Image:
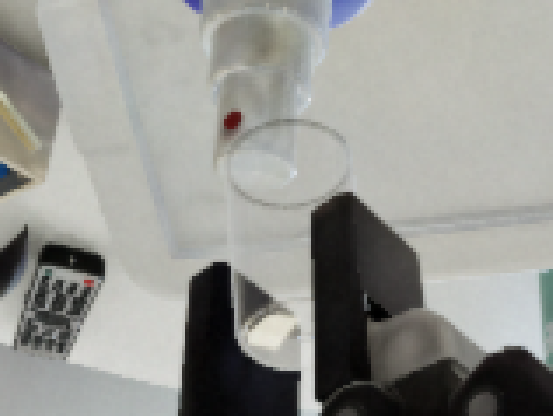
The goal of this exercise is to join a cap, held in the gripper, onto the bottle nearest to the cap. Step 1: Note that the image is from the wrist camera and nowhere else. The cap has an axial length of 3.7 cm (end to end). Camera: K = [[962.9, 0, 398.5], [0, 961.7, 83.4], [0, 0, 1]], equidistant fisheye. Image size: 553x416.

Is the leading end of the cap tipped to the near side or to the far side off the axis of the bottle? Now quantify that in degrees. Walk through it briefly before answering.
If it were straight, the cap would be seen about 60° from end-on
It's seen about 46° from end-on
Its back end leans 60 - 46 = 14° to the near side, so its leading end points to the far side
Answer: far side, 14°

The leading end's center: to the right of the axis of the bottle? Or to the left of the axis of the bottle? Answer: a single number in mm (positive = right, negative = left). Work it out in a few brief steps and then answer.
Leading end at [289, 165], bottle at [254, 172]
Gap along the axis ≈ 4.5 mm
Pushed straight on, it lands at [290, 144]
Its miss has a component of 34.1 px right
Scale that way ≈ 5.37 px/mm
Offset = 34.1 / 5.37 = 6.4 mm
Answer: 6.4

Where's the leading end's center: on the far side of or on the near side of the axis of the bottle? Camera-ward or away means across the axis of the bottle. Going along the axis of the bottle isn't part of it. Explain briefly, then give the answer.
Leading end at [289, 165], bottle at [254, 172]
Gap along the axis ≈ 4.5 mm
Pushed straight on, it lands at [290, 144]
Its miss has a component of 31.0 px to the near side
Scale that way ≈ 2.74 px/mm
Offset = 31.0 / 2.74 = 11.3 mm
Answer: near side

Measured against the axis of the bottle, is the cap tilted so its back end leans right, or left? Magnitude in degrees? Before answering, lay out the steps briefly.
Leading end at [289, 165]
30 mm back along its center line: [301, 301]
If it were straight, that would be at [279, 322]
The difference has a component of 19.8 px right
At about 6.21 px/mm, that's 19.8 / 6.21 = 3.2 mm
Its back end leans asin(3.2 / 30) = 6° that way, so its leading end points left
Answer: right, 6°

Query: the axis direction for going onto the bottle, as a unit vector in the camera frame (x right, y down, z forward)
[0.00, -0.81, 0.58]

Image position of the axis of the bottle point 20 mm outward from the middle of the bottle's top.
[246, 267]

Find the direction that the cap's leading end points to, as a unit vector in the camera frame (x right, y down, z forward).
[-0.14, -0.66, 0.74]

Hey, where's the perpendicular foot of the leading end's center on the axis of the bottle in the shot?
[252, 192]

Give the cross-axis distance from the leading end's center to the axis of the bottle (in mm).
13.0 mm
